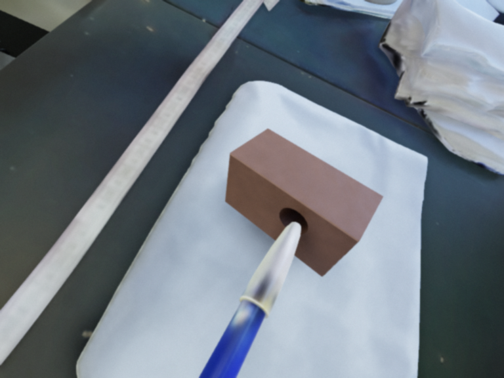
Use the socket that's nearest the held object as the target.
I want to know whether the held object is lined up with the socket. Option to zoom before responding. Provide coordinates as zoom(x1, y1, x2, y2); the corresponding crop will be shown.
zoom(200, 160, 330, 290)
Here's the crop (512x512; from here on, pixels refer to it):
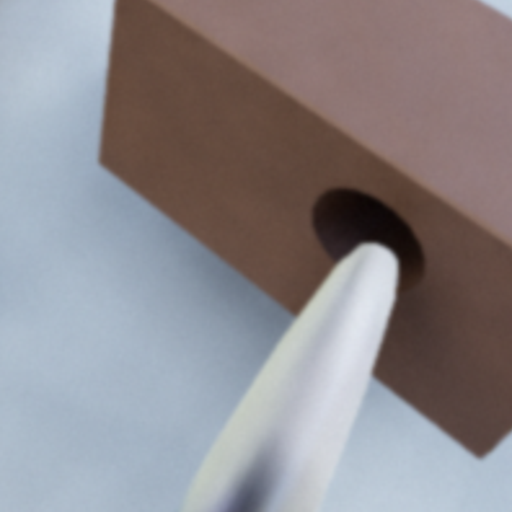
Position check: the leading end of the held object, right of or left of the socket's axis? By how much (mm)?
Right, 1.9 mm
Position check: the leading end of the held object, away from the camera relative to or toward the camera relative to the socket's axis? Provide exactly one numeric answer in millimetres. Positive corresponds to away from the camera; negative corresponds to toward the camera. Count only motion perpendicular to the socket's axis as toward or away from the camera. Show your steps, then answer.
Leading end at (378, 255), socket at (366, 241)
Gap along the axis ≈ 3.4 mm
Pushed straight in, it lands at (395, 235)
Its miss has a component of 23.5 px toward the camera
Scale that way ≈ 5.77 px/mm
Offset = 23.5 / 5.77 = 4.1 mm
So: -4.1
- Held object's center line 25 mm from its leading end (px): (273, 461)
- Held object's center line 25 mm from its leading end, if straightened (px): (229, 434)
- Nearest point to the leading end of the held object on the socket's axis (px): (349, 261)
